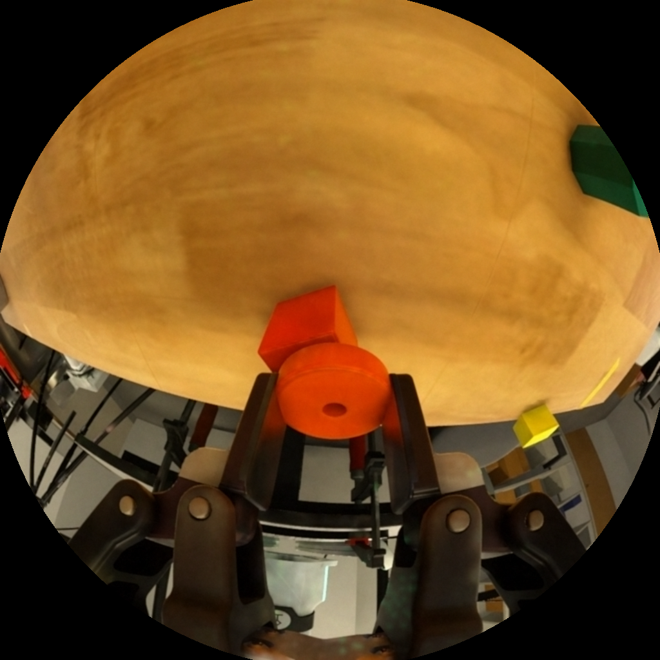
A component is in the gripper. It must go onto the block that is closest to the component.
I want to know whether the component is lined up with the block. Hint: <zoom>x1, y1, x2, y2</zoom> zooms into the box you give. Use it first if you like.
<zoom>240, 240, 460, 460</zoom>
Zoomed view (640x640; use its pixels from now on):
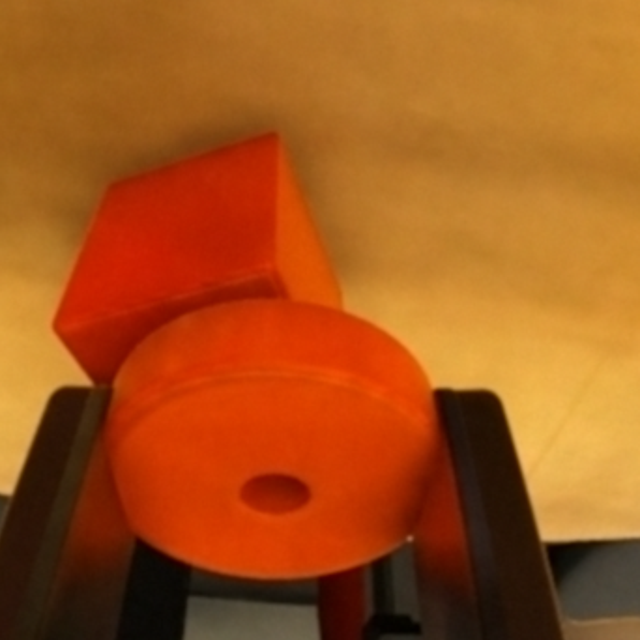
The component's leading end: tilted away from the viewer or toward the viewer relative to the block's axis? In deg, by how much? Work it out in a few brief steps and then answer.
Leading end at [273, 424]
10 mm back along its center line: [270, 494]
If it were straight, that would be at [270, 497]
The difference has a component of 3.0 px toward the viewer
At about 5.18 px/mm, that's 3.0 / 5.18 = 0.6 mm
Its tail end leans asin(0.6 / 10) = 3° that way, so its leading end points away from the viewer
Answer: away, 3 deg
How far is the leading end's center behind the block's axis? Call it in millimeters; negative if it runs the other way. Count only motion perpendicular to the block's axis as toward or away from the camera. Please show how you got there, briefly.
Leading end at [273, 424], block at [210, 395]
Gap along the axis ≈ 5.6 mm
Pushed straight on, it lands at [274, 388]
Its miss has a component of 12.1 px toward the viewer
Scale that way ≈ 5.49 px/mm
Offset = 12.1 / 5.49 = 2.2 mm
Answer: -2.2
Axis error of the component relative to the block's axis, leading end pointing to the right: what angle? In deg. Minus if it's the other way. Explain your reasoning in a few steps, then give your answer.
Leading end at [273, 424]
10 mm back along its center line: [270, 494]
If it were straight, that would be at [270, 497]
The difference has a component of 0.1 px to the left
At about 9.64 px/mm, that's 0.1 / 9.64 = 0.0 mm
Its tail end leans asin(0.0 / 10) = 0° that way
Answer: 0
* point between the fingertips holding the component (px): [274, 445]
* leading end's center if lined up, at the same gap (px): [206, 430]
